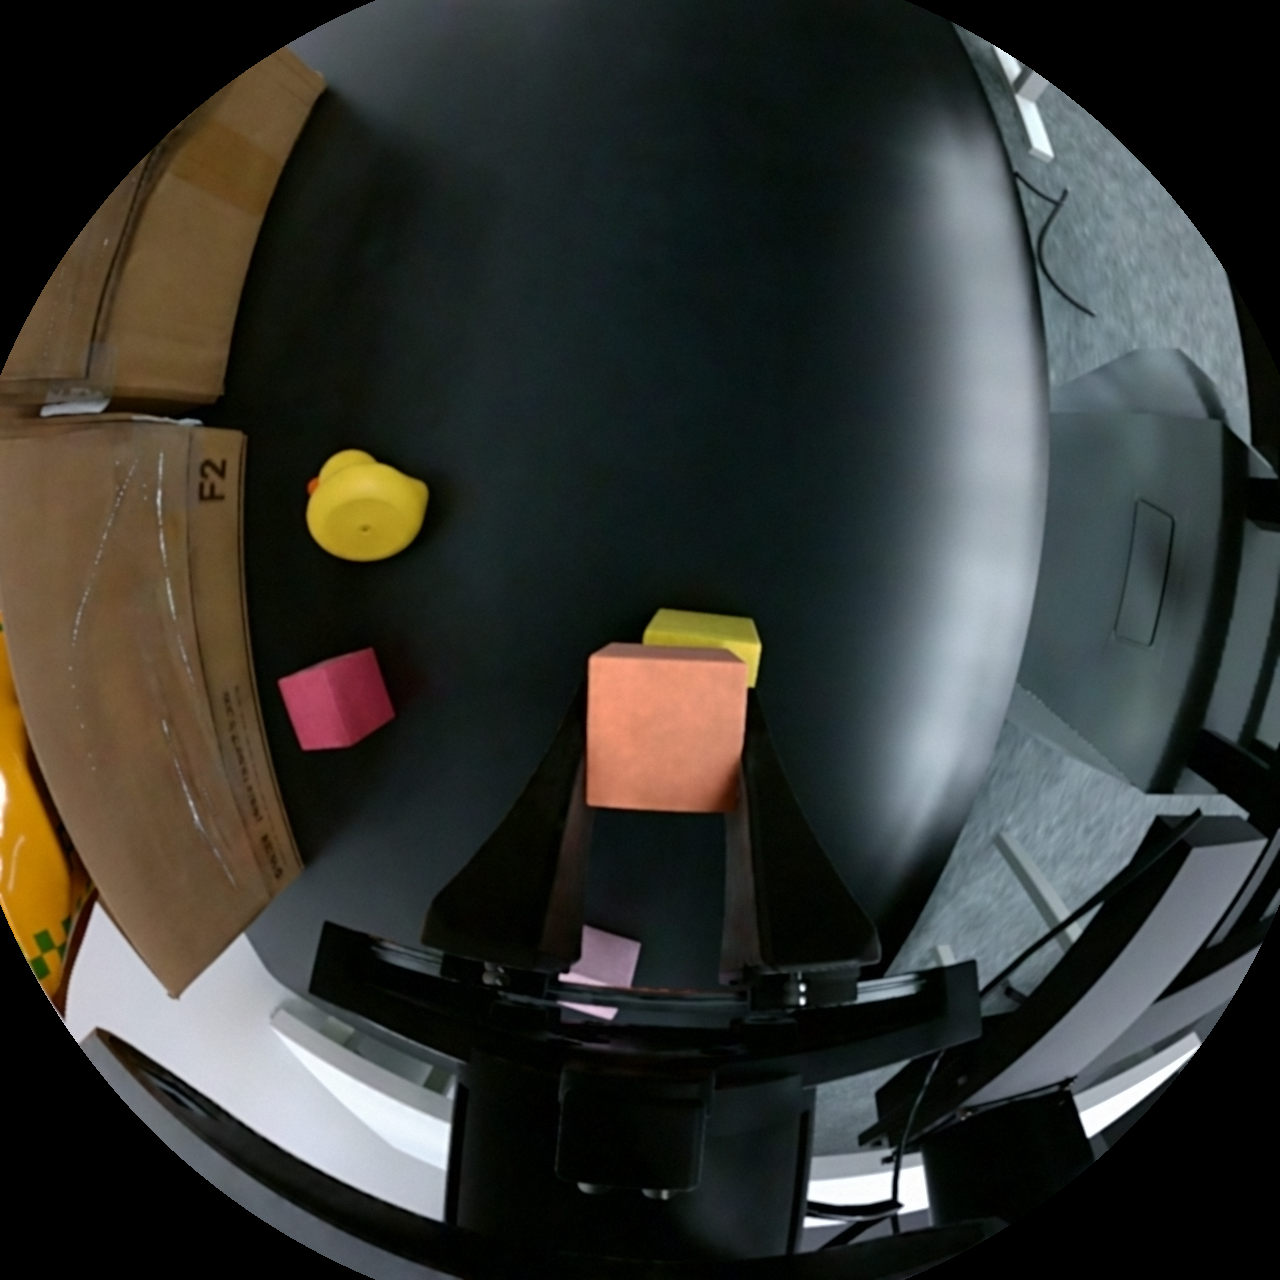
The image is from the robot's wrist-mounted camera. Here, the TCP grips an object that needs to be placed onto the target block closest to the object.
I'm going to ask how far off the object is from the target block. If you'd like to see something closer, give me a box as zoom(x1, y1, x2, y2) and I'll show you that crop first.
zoom(470, 540, 810, 880)
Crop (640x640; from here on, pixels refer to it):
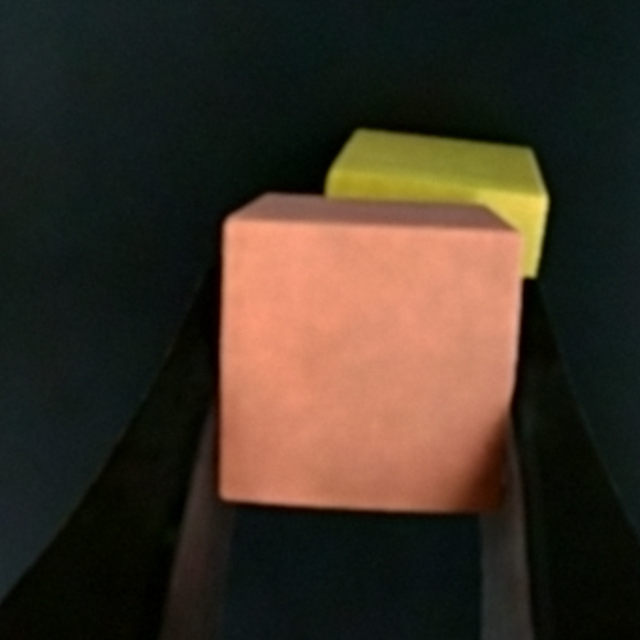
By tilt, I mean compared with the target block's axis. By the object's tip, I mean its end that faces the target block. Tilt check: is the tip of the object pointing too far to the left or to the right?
left
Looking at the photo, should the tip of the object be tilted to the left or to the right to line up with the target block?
To the right.
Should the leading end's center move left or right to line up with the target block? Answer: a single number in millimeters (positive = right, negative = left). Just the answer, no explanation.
+7.2
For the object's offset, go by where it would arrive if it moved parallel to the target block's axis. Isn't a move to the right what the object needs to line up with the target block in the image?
Yes
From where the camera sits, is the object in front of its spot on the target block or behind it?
behind
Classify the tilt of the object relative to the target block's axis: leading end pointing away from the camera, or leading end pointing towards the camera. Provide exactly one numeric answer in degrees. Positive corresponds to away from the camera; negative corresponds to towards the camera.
+11
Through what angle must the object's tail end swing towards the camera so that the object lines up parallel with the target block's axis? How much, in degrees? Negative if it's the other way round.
-11
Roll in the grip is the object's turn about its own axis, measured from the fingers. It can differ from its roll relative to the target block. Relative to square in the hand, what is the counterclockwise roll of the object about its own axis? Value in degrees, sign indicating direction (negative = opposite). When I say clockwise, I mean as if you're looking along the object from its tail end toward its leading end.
0
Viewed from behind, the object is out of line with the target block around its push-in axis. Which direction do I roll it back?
Clockwise
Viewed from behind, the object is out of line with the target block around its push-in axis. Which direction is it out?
Counterclockwise
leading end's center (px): [370, 311]
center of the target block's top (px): [423, 286]
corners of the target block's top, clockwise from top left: [324, 167], [548, 195], [514, 395], [306, 367]
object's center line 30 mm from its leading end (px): [368, 363]
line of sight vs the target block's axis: 21°
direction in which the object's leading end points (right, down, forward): [0.06, -0.08, 1.00]
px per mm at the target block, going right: 6.3
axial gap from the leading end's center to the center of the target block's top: 6.2 mm
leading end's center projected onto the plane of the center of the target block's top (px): [375, 297]
